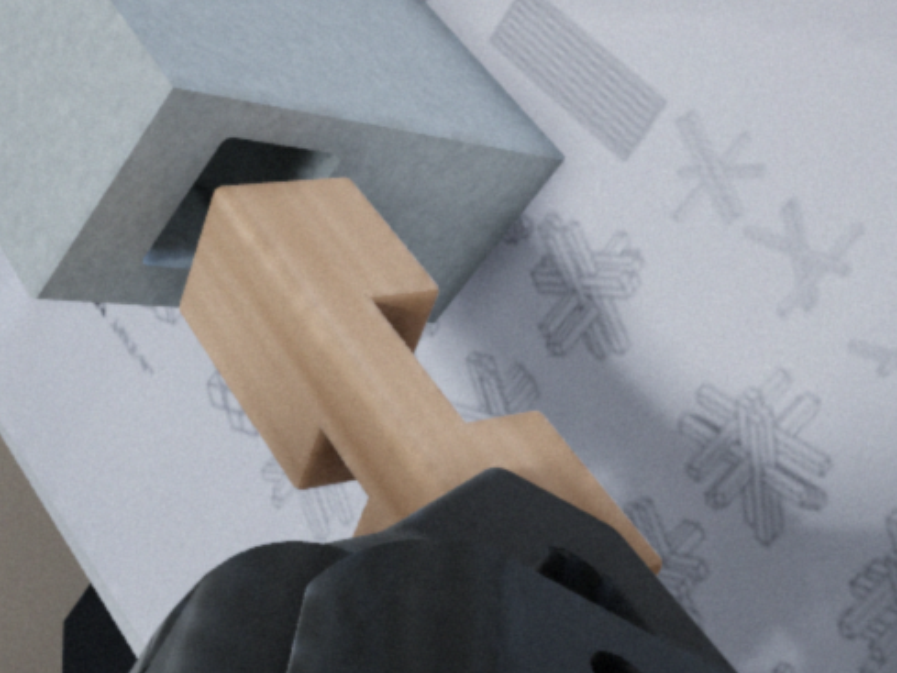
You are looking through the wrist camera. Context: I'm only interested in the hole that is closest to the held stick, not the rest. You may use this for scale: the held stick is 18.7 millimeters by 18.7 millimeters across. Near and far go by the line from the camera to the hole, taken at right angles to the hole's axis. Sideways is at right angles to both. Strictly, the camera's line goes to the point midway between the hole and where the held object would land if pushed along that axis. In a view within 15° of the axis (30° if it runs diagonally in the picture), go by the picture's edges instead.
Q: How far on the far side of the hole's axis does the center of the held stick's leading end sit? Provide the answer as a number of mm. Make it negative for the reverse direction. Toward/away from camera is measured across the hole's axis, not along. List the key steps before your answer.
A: Leading end at (262, 241), hole at (243, 209)
Gap along the axis ≈ 6.5 mm
Pushed straight in, it lands at (236, 204)
Its miss has a component of 7.9 px toward the camera
Scale that way ≈ 4.74 px/mm
Offset = 7.9 / 4.74 = 1.7 mm
Final answer: -1.7
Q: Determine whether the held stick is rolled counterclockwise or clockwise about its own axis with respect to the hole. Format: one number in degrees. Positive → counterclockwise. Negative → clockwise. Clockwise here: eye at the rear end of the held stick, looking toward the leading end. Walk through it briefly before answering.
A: Across its leading end, its midline runs from (192, 247) to (328, 235)
Matched to the hole, that would run from (200, 229) to (319, 252)
So it's rolled about 16° counterclockwise
Final answer: 16
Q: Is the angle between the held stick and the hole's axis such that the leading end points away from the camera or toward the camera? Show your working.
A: Leading end at (262, 241)
30 mm back along its center line: (388, 414)
If it were straight, that would be at (396, 430)
The difference has a component of 15.9 px toward the camera
At about 4.14 px/mm, that's 15.9 / 4.14 = 3.8 mm
Its rear end leans asin(3.8 / 30) = 7° that way, so its leading end points away from the camera
Final answer: away
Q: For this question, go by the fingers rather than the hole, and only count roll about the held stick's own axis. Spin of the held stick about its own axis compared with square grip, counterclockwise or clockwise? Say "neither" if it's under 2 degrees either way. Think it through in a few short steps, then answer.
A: Across its leading end, its midline runs from (192, 247) to (328, 235)
Square in the fingers, that would run from (200, 230) to (320, 251)
So it's rolled about 15° counterclockwise
Final answer: counterclockwise
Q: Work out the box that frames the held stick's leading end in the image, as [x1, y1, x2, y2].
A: [173, 172, 350, 309]
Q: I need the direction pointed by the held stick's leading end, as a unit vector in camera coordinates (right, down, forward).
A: [-0.45, -0.59, 0.67]
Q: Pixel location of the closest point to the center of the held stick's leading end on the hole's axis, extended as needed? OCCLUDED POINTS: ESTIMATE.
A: (269, 245)
